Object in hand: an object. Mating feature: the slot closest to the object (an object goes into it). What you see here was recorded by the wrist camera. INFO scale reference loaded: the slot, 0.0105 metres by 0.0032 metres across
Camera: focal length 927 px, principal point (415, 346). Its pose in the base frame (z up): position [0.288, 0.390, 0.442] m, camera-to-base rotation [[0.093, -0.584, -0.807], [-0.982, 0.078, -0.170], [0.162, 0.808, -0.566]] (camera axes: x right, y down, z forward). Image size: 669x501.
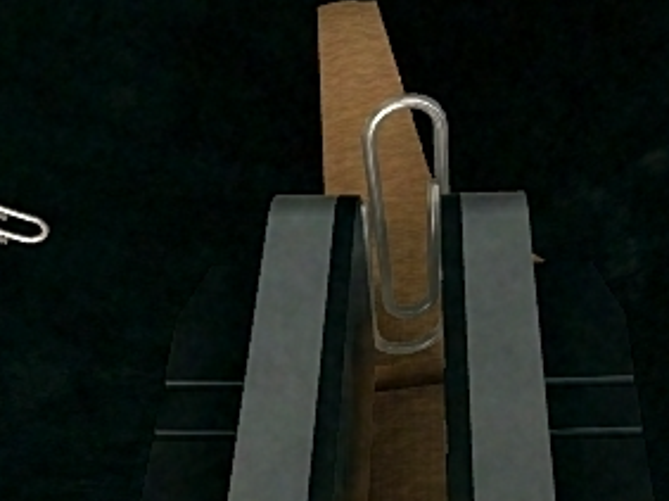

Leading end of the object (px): (411, 350)
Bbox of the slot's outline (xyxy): [362, 357, 460, 392]
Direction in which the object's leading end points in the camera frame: [0.03, 0.64, 0.76]
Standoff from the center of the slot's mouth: 8.5 mm
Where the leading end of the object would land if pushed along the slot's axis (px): (412, 396)
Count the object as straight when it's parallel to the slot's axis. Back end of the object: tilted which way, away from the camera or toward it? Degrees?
Away from the camera, 5°
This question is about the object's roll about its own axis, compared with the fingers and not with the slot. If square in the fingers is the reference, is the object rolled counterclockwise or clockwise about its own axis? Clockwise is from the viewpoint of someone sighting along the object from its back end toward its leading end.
Counterclockwise
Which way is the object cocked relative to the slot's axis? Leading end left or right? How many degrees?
Right, 1°
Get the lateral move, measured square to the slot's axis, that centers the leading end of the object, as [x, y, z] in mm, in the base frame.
[0.0, -0.3, -2.8]
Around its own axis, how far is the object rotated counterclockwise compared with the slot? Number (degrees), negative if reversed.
+7
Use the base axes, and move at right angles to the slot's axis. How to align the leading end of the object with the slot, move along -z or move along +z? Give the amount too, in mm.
-z, 2.8 mm
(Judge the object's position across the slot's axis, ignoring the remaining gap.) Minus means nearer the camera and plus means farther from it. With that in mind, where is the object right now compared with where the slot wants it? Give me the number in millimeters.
-2.8 mm
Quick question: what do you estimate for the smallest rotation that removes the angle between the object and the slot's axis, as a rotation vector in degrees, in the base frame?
[1, -5, 0]
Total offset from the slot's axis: 2.8 mm
